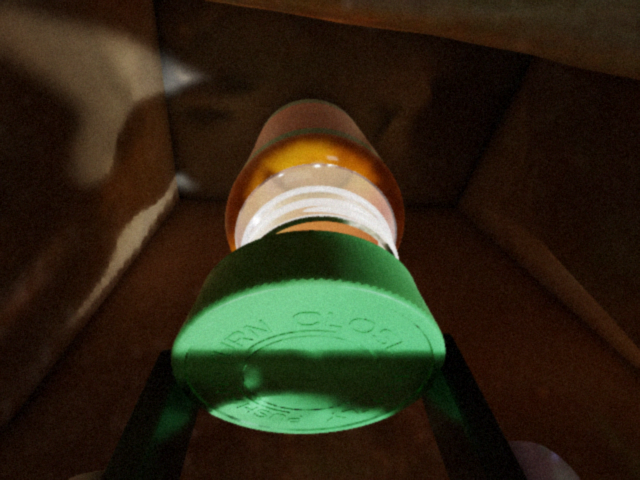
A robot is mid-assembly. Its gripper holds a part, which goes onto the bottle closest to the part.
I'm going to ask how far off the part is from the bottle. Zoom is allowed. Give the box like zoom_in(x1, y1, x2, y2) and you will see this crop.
zoom_in(70, 80, 440, 450)
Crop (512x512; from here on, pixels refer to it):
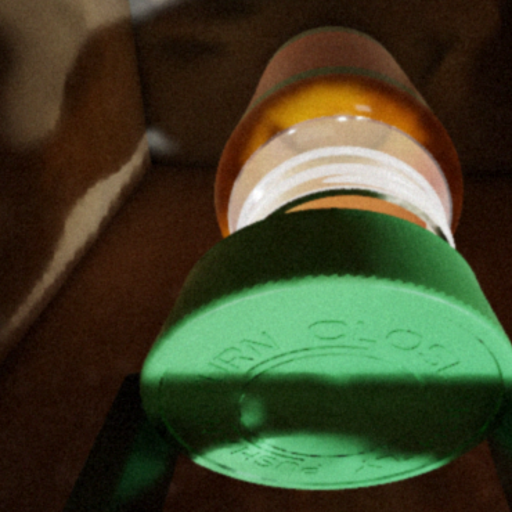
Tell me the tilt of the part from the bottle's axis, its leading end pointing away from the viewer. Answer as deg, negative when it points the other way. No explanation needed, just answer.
0
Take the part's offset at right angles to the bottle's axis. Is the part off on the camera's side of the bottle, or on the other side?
the camera's side
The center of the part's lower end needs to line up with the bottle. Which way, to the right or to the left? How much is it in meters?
0.0042 m right
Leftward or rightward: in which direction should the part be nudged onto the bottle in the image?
Rightward
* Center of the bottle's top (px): (347, 286)
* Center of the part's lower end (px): (332, 332)
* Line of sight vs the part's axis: 51 degrees
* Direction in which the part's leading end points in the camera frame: [-0.04, -0.57, 0.82]
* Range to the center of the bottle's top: 10.4 cm
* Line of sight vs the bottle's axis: 44 degrees
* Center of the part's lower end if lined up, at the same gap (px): (351, 339)
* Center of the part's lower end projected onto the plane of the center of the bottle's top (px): (331, 279)
